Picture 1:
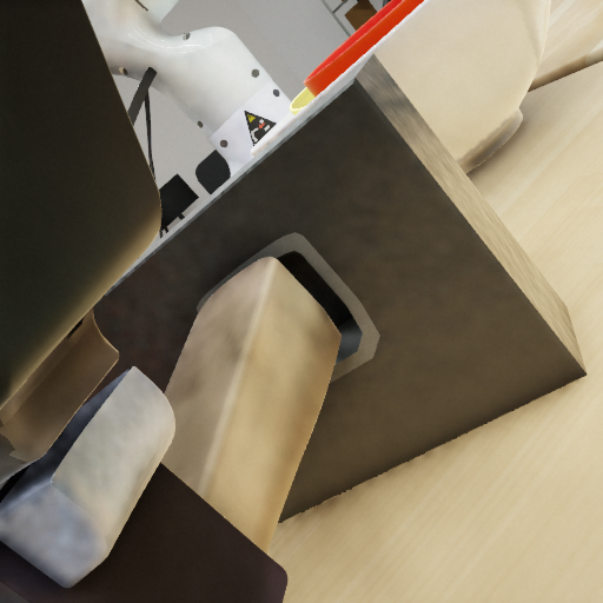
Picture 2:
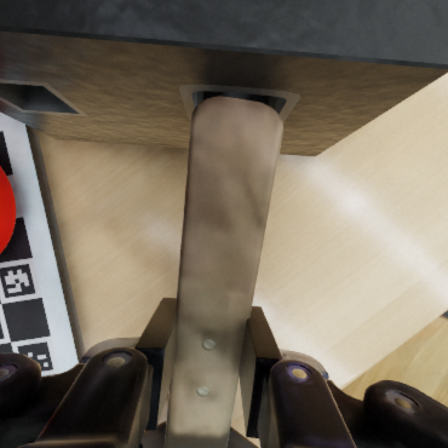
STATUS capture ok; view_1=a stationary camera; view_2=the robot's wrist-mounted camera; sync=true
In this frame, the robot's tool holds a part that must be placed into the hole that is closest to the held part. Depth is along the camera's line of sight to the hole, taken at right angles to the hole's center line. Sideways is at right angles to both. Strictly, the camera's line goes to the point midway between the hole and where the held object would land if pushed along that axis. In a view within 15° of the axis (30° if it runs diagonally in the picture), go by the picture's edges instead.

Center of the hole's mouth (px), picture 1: x=290, y=323
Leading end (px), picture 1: x=278, y=314
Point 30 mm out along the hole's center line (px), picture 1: x=254, y=404
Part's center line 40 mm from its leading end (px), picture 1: x=213, y=438
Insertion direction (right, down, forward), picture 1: [0.21, -0.48, 0.85]
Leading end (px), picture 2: x=237, y=114
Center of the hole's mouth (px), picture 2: x=236, y=114
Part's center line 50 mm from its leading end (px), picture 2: x=218, y=269
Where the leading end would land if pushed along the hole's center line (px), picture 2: x=237, y=109
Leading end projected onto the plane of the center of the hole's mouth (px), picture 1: x=280, y=311
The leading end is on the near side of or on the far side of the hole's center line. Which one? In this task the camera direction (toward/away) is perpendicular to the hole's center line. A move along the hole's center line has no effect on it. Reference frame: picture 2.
Near side
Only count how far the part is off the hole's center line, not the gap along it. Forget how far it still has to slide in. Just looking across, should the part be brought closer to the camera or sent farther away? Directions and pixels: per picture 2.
farther away
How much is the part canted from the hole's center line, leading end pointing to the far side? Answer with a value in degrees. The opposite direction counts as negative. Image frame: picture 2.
0
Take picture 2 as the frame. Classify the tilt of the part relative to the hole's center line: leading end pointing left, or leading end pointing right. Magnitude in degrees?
Right, 4°
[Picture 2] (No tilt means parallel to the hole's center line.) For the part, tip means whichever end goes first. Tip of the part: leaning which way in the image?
Right
